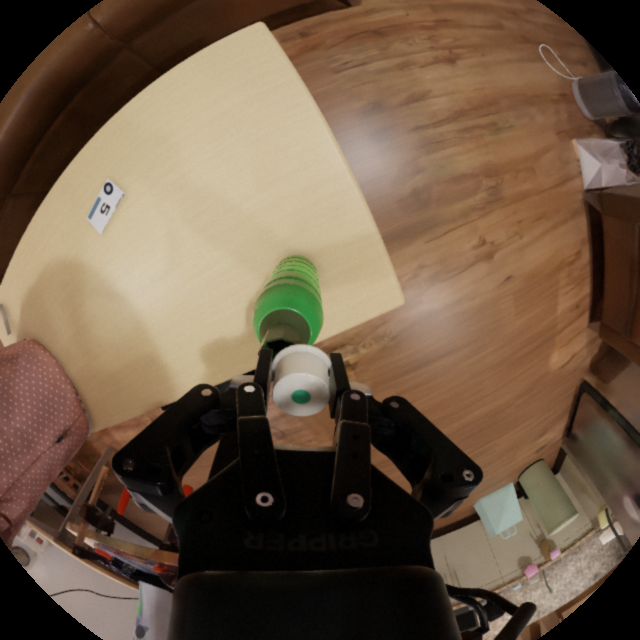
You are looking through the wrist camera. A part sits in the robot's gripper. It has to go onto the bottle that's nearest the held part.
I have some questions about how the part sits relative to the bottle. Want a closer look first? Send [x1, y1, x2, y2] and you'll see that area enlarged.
[220, 300, 370, 450]
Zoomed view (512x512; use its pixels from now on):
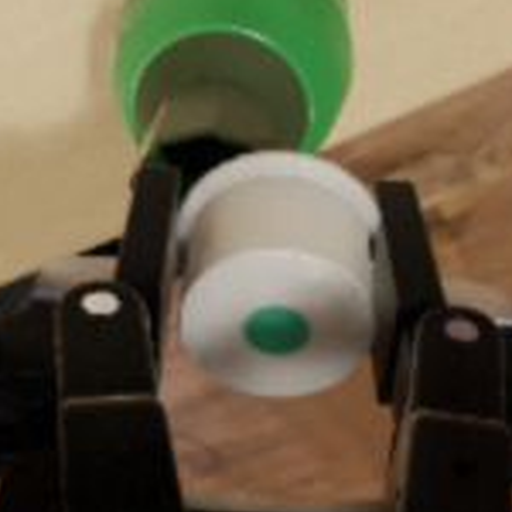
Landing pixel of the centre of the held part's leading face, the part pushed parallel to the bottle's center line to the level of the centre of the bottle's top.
(283, 185)
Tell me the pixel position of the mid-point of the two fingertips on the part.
(273, 218)
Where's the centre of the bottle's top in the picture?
(205, 194)
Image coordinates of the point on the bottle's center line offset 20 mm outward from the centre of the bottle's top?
(193, 255)
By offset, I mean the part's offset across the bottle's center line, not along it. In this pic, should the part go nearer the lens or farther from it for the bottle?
Farther
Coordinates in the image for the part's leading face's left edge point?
(174, 225)
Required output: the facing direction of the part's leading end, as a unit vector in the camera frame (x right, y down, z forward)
[-0.03, -0.43, 0.90]
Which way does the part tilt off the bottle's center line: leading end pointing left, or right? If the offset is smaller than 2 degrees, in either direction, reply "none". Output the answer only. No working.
none
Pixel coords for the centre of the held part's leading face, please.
(280, 239)
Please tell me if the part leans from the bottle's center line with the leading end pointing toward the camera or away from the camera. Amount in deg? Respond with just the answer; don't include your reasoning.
Toward, 2 degrees
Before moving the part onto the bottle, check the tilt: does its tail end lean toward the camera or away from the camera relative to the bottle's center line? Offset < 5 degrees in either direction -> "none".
none
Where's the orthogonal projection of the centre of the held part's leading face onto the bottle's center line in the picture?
(194, 249)
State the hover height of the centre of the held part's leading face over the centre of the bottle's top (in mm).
18.1 mm
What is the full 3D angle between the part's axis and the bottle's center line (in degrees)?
2 degrees
